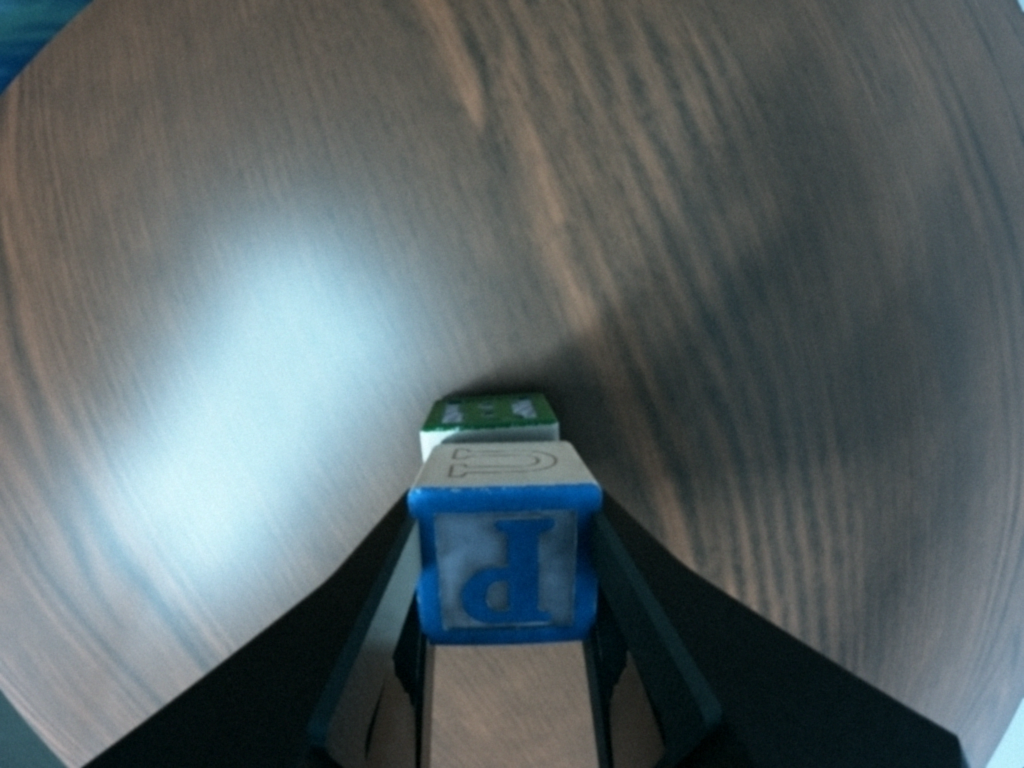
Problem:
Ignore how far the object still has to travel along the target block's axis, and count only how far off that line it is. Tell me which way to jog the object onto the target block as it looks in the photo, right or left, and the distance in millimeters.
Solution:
Left, 2 millimeters
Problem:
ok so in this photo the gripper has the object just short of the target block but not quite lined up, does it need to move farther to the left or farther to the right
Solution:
farther to the left
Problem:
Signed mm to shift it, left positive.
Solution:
2 mm
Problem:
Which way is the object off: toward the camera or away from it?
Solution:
Away from the camera, 3 mm.
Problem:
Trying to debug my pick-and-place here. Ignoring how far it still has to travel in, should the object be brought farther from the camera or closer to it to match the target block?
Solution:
Closer
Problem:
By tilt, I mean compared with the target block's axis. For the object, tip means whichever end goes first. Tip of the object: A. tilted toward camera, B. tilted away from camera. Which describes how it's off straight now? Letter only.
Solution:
B
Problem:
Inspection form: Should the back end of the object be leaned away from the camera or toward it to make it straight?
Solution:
The back end should be leaned 4° away from the camera.
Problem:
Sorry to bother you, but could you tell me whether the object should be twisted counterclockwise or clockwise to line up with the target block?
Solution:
Counterclockwise
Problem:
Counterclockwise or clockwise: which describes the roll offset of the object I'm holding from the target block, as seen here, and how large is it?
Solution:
Clockwise, 3°.
